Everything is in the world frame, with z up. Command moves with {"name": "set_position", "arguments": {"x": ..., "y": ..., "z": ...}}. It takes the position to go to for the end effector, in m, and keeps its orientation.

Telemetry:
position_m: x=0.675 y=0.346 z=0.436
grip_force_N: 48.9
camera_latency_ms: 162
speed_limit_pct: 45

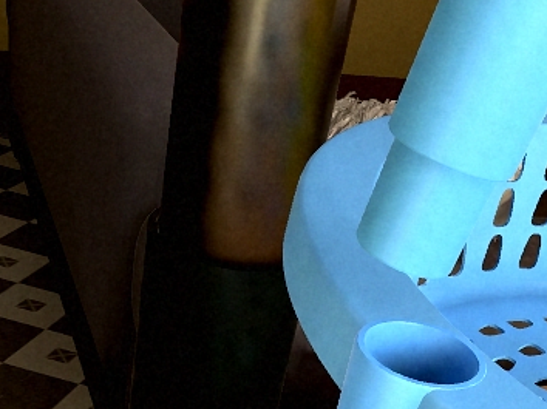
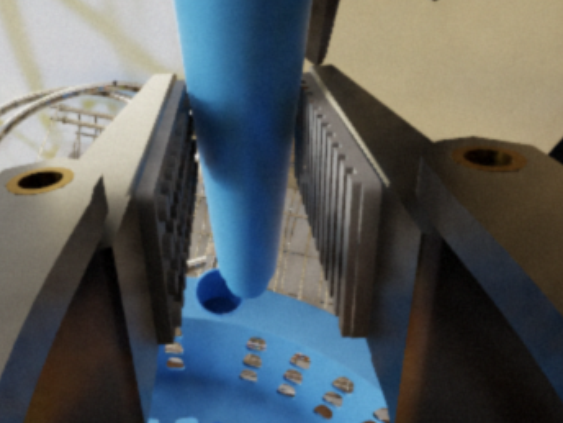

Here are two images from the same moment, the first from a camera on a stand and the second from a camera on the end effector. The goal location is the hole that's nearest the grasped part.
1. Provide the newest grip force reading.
48.9 N
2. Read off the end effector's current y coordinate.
0.346 m
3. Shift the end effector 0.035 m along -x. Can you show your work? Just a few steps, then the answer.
Now at x=0.675 y=0.346 z=0.436
Move by x=-0.035 y=0.000 z=0.000
x: 0.675 - 0.035 = 0.640
y: 0.346 + 0.000 = 0.346
z: 0.436 + 0.000 = 0.436
Answer: {"name": "set_position", "arguments": {"x": 0.640, "y": 0.346, "z": 0.436}}
